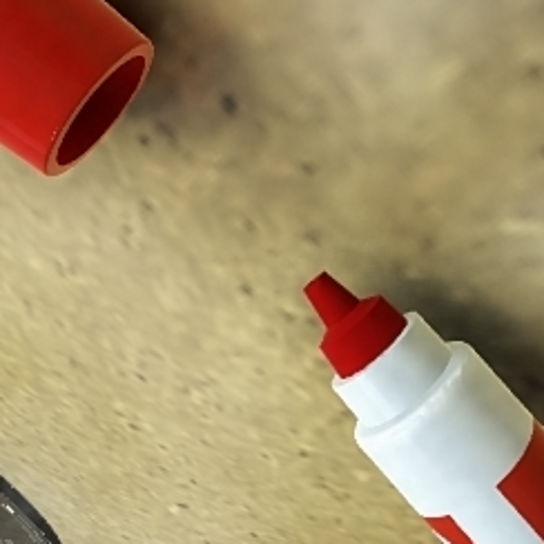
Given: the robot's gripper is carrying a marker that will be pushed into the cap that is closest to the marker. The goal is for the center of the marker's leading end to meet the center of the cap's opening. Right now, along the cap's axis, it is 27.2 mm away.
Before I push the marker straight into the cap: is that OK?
Not yet. Tilt the marker's back end 11° up in the image and 7° away from the camera, pivoting on its leading end. Shift the marker 3.0 mm toward the camera. Then slide it straight in.

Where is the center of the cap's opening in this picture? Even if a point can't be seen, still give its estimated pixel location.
(102, 111)

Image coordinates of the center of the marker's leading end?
(313, 280)

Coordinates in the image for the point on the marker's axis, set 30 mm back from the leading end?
(491, 482)

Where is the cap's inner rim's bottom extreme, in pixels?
(59, 166)

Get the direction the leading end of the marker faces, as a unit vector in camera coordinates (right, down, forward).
[-0.66, -0.75, -0.05]

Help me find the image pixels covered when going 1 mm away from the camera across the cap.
2.6

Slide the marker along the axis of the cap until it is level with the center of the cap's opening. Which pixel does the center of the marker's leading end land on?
(105, 119)
